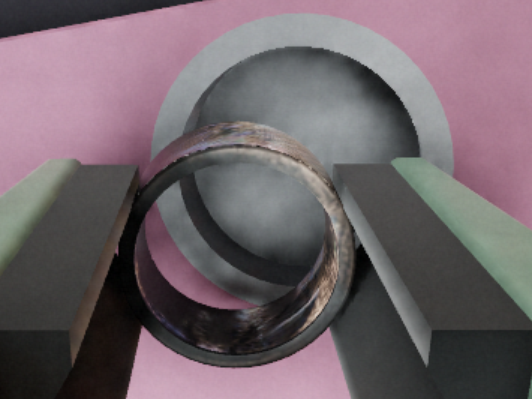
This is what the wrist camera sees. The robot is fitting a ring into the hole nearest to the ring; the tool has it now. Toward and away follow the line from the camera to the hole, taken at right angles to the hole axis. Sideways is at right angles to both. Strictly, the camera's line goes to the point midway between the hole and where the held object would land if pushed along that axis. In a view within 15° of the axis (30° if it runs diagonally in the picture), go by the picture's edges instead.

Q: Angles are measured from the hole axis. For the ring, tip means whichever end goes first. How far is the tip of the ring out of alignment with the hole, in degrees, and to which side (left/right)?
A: 11 degrees, left

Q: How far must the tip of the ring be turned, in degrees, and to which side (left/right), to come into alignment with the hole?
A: 11 degrees, right

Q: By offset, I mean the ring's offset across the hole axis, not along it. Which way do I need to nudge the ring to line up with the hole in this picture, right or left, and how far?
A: Right, 4 mm

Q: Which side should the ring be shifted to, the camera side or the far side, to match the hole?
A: The camera side, 10 mm.

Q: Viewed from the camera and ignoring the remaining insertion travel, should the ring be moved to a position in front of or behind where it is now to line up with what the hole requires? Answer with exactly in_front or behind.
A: in_front

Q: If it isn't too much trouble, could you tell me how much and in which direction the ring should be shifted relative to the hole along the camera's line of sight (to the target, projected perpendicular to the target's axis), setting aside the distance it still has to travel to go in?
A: 10 mm toward the camera
